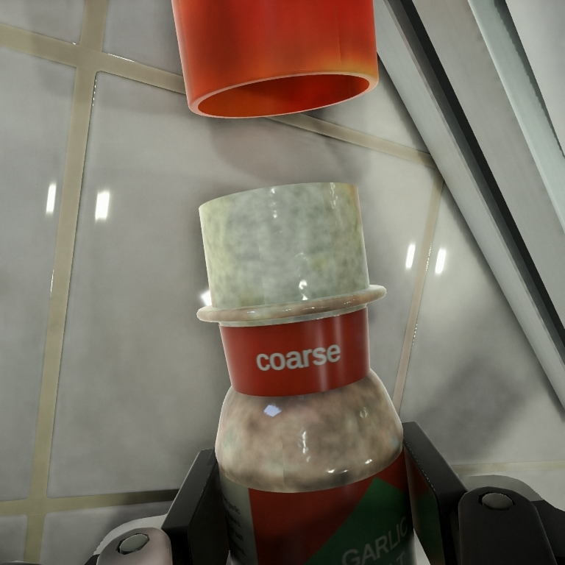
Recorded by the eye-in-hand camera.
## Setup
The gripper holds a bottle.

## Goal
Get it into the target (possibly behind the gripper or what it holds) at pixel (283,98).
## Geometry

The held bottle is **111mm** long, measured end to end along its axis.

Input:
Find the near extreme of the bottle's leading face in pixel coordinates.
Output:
[274, 185]

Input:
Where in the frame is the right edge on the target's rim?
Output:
[368, 87]

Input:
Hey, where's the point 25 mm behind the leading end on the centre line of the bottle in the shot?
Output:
[291, 304]

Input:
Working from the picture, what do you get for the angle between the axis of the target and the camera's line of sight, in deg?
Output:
79

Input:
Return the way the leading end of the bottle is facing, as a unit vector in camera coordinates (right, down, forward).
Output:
[-0.13, -0.99, -0.03]

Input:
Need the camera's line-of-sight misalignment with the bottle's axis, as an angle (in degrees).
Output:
81

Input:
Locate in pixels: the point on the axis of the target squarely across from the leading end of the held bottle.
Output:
[295, 198]

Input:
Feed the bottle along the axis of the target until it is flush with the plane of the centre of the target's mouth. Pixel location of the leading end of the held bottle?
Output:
[265, 101]

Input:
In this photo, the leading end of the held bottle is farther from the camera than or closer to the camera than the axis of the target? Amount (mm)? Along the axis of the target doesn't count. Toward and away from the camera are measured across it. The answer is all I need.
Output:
0.5 mm farther

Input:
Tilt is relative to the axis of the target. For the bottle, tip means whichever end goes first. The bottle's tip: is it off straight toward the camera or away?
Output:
Away, by 10°.

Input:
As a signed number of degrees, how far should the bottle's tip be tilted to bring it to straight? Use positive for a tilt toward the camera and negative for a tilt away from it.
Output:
+10°
